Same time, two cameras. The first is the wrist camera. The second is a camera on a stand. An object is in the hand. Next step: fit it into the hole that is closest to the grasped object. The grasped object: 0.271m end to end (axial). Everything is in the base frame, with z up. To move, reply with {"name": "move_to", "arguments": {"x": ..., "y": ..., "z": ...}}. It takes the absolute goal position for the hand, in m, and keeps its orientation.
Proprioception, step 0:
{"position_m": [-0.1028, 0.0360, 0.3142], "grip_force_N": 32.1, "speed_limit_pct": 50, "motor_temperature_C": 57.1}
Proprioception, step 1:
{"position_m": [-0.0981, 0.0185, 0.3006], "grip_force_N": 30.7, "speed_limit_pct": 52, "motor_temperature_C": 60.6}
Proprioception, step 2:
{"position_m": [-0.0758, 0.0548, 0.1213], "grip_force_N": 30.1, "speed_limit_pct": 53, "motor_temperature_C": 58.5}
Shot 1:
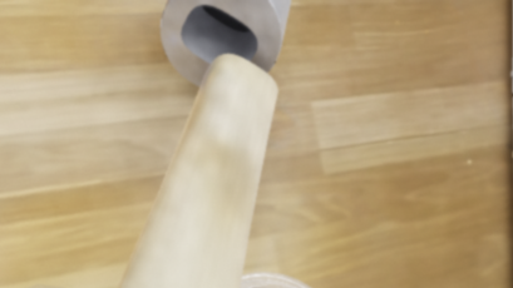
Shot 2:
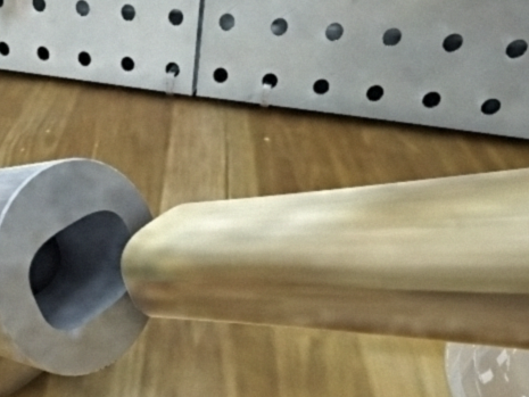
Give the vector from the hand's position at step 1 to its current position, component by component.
[0.0223, 0.0363, -0.1793]
